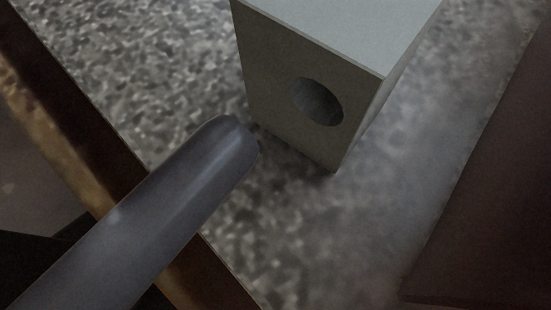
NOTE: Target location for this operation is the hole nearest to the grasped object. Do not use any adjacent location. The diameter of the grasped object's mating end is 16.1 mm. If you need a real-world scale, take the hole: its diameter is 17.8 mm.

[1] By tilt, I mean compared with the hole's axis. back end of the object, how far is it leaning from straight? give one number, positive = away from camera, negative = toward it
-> -7.5°

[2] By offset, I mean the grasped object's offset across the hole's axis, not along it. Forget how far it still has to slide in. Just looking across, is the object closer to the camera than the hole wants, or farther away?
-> closer
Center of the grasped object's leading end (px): x=238, y=136
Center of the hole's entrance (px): x=315, y=103
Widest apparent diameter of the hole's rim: 66 px
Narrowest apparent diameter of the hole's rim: 35 px
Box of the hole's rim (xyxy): [288, 76, 343, 126]
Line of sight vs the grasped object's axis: 66.4°
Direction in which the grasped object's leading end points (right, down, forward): [0.59, -0.71, 0.37]
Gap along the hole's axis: 21.5 mm
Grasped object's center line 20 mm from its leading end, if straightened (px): x=184, y=198
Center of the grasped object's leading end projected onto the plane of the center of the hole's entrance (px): x=288, y=77
